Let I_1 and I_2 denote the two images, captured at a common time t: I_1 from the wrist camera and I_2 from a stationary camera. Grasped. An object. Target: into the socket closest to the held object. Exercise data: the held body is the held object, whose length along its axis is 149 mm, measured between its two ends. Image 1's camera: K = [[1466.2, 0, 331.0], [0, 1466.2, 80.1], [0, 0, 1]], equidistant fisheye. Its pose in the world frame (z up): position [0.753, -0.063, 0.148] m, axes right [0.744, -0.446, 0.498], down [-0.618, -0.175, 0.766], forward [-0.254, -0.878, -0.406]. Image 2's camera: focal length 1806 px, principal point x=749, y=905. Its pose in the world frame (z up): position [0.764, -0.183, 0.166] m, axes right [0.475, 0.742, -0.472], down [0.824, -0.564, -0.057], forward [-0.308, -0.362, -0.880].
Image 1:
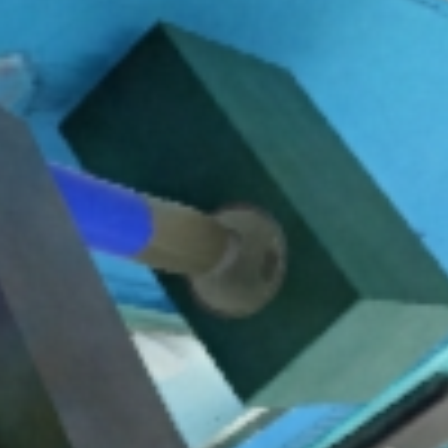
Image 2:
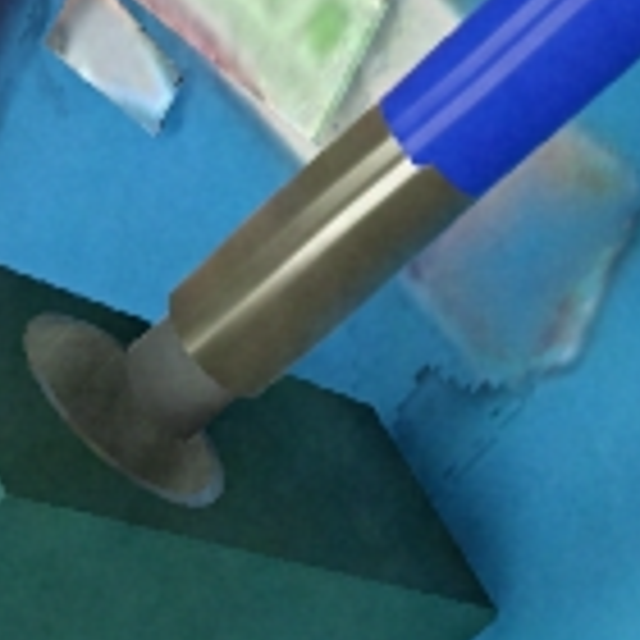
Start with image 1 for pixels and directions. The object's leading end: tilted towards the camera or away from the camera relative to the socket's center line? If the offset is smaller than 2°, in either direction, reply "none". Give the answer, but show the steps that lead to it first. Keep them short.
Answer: If it were straight, the object would be seen about 31° from end-on
It's seen about 27° from end-on
Its tail end leans 31 - 27 = 4° towards the camera, so its leading end points away from the camera
Answer: away
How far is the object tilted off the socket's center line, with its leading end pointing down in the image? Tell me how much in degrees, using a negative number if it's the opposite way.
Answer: +4
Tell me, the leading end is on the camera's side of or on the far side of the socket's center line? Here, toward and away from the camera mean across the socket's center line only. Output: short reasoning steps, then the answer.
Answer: Image 1: leading end at x=216, y=251, socket at x=234, y=260
Image 2: leading end at x=160, y=392, socket at x=127, y=409
Let g be the gap along the axis, d the offset away from image 1's camera, and s the offset downward in image 1
s ≈ -0.9 mm
In image 1 it looks 2.6 mm out along the axis: 0.51 g + 0.86 d = 2.6
In image 2 it looks 2.5 mm out along the axis: 0.91 g + 0.42 d - 0.02 s = 2.5
Solving: g = 1.8 mm, d = 1.9 mm
Answer: far side
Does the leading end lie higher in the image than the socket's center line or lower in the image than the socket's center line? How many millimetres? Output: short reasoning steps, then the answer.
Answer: Leading end at x=216, y=251, socket at x=234, y=260
Gap along the axis ≈ 1.8 mm
Pushed straight in, it lands at x=223, y=252
Its miss has a component of 6.6 px up in the image
Scale that way ≈ 7.04 px/mm
Offset = 6.6 / 7.04 = 0.9 mm
Answer: higher, 0.9 mm
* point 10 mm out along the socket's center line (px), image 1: x=197, y=255
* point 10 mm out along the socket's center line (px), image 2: x=217, y=313
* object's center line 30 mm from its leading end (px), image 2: x=462, y=120
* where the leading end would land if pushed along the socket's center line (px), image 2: x=145, y=409
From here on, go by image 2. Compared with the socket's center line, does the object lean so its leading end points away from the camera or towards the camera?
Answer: away
